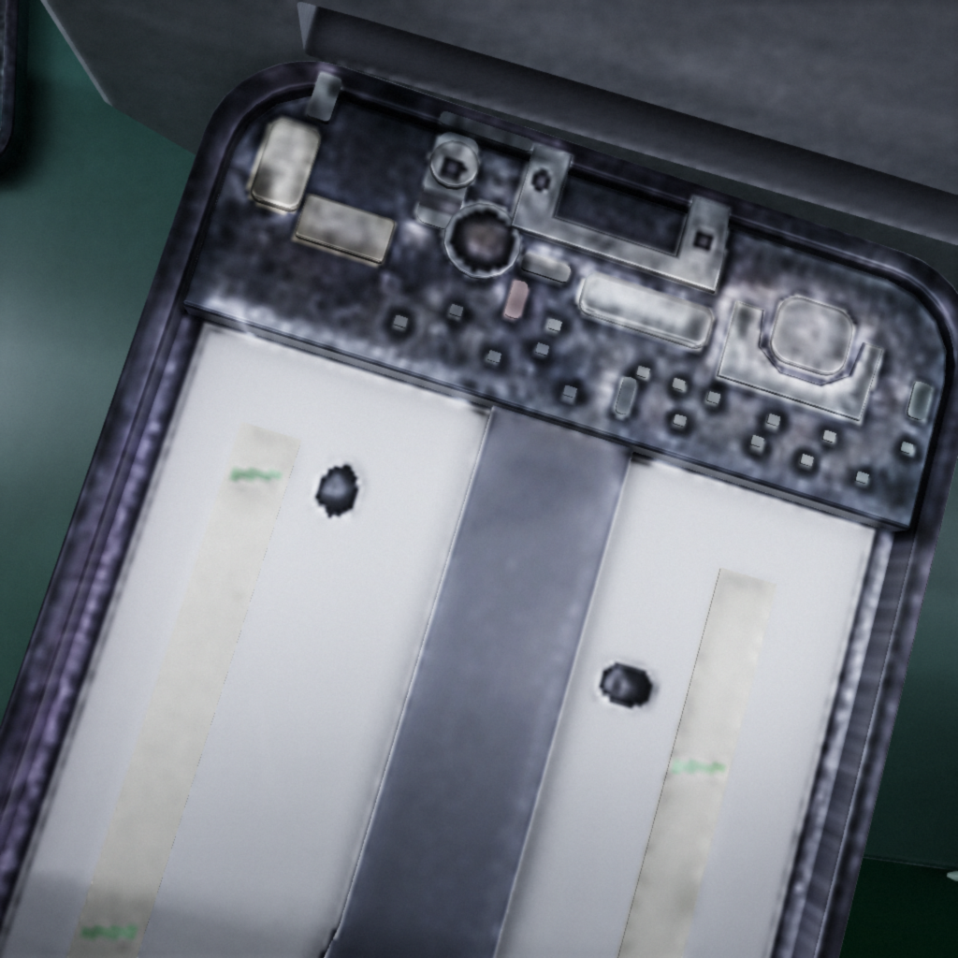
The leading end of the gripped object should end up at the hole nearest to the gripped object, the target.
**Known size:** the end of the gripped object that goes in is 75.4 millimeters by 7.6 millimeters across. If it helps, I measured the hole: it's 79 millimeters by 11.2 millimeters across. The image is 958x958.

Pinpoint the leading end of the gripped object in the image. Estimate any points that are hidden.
(620, 173)

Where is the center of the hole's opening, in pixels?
(708, 147)

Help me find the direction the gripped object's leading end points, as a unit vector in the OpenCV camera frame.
[0.28, -0.95, 0.12]

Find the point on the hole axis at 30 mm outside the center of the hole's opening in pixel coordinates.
(632, 453)

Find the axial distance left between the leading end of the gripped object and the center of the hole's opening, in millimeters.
4 mm

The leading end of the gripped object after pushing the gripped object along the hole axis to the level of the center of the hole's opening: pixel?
(630, 136)

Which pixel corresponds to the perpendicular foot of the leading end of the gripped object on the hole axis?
(698, 185)

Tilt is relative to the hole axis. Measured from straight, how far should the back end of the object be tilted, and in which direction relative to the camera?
4°, away from the camera

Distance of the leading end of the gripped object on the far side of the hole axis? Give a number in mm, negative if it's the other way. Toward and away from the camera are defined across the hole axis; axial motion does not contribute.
1

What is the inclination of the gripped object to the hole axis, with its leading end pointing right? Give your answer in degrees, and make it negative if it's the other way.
2

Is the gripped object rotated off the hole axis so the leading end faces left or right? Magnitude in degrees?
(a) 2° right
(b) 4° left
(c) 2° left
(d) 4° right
a
